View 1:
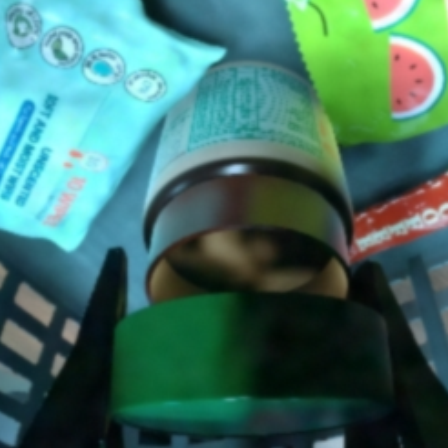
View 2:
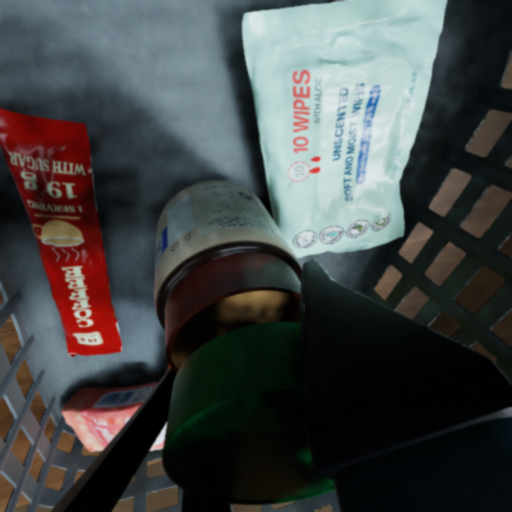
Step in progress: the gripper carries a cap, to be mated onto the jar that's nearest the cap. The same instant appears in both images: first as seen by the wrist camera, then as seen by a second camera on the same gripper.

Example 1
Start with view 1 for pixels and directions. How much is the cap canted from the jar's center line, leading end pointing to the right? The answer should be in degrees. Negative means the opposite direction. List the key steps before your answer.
Leading end at x=250, y=342
20 mm back along its center line: x=253, y=422
If it were straight, that would be at x=251, y=417
The difference has a component of 1.5 px to the right
At about 4.33 px/mm, that's 1.5 / 4.33 = 0.3 mm
Its rear end leans asin(0.3 / 20) = 1° that way, so its leading end points to the left
So: -1

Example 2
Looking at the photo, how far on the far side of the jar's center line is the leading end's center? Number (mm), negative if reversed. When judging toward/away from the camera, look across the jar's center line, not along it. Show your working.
View 1: leading end at x=250, y=342, jar at x=249, y=296
View 2: leading end at x=271, y=392, jar at x=246, y=342
Let g be the gap along the axis, d the offset away from view 1's camera, and s the offset to the right in view 1
s ≈ 0.2 mm
In view 1 it looks 11.6 mm out along the axis: 0.81 g + 0.58 d = 11.6
In view 2 it looks 18.5 mm out along the axis: 0.84 g - 0.41 d + 0.35 s = 18.5
Solving: g = 18.9 mm, d = -6.3 mm
So: -6.3

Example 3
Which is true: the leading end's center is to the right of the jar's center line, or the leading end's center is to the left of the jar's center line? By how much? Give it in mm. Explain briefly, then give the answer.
Leading end at x=250, y=342, jar at x=249, y=296
Gap along the axis ≈ 18.8 mm
Pushed straight on, it lands at x=249, y=283
Its miss has a component of 0.6 px to the right
Scale that way ≈ 3.61 px/mm
Offset = 0.6 / 3.61 = 0.2 mm
So: Right, 0.2 mm

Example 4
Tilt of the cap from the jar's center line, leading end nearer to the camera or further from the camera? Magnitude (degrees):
Nearer, 13 deg

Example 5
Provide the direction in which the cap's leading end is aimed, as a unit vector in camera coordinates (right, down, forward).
[-0.05, -0.83, 0.56]

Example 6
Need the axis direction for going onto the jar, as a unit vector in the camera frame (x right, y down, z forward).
[-0.04, -0.68, 0.74]

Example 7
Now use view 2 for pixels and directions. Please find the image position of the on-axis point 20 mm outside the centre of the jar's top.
x=260, y=393

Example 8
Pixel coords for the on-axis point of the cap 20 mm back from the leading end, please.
x=280, y=456

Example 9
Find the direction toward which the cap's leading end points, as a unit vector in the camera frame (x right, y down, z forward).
[-0.08, -0.51, 0.85]

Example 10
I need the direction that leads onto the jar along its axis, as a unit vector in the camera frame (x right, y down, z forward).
[-0.26, -0.61, 0.75]

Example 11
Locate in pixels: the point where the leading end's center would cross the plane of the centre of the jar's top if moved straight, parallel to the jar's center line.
x=257, y=346

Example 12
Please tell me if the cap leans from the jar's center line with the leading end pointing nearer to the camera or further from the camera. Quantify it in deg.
Further, 10 deg

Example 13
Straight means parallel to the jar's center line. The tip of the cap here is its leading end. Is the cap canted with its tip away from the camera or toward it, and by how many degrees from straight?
Tip away from the camera, 10°

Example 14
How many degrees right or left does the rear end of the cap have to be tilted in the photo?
9° right.

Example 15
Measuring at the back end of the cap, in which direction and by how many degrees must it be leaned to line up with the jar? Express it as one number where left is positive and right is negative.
-9°
